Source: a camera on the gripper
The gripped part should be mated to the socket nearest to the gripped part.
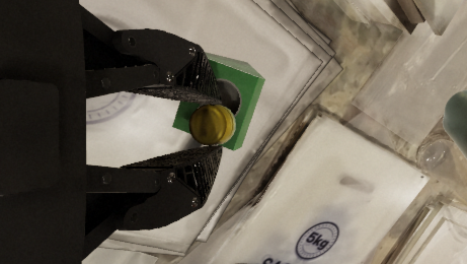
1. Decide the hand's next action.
Tilt the gripped part's tail end 4.8° toward the bottom of the picture, pivoting on its leading end. Move the gripped part 16.7 mm toward the top of the picture and 3.2 mm toward the viewer. Then guide it straight in.
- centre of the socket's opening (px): (220, 100)
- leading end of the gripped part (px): (216, 124)
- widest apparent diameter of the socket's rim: 41 px
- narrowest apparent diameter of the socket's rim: 39 px
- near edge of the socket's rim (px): (239, 98)
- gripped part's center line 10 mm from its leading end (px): (210, 124)
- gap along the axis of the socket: 3.3 mm
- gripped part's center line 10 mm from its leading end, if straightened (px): (210, 126)
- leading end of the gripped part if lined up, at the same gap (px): (218, 100)
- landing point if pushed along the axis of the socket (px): (218, 124)
